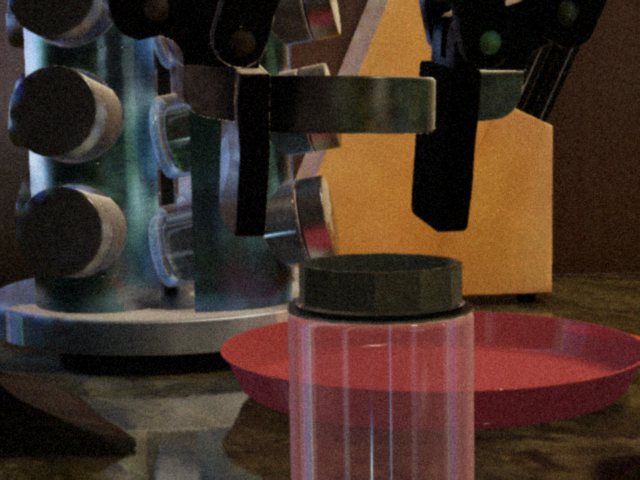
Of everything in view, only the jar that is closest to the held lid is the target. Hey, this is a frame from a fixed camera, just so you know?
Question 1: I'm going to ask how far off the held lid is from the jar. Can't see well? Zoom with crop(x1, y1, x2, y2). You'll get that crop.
crop(180, 20, 540, 380)
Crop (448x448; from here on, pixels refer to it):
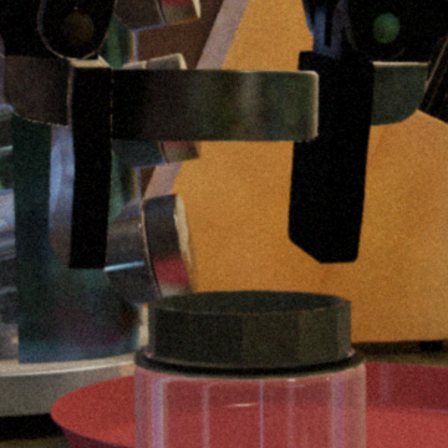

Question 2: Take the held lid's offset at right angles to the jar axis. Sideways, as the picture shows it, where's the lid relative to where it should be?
Too far left

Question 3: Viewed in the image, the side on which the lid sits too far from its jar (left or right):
Left

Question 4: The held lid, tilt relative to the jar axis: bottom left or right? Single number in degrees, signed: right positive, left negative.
-1.2

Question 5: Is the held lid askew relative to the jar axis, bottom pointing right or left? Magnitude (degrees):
1.2° left

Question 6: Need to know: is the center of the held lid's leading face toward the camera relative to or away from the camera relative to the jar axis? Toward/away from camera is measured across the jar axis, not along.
away

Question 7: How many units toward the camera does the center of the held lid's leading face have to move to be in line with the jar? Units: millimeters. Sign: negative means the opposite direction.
6.2

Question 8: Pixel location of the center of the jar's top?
(248, 301)

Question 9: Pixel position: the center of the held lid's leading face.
(201, 139)

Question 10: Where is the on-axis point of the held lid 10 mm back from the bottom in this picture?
(201, 85)

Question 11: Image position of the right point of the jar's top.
(349, 300)

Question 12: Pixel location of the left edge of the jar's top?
(147, 302)

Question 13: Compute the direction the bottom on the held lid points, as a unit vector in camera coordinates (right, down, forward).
[0.00, 0.99, 0.10]

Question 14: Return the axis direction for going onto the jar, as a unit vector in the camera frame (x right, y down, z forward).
[0.02, 0.99, 0.10]

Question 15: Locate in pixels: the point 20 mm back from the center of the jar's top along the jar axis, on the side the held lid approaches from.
(247, 193)

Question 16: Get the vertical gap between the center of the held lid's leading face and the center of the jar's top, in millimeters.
30.0

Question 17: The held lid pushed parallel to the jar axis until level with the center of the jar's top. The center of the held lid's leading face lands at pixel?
(203, 298)

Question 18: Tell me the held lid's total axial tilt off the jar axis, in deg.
1.2
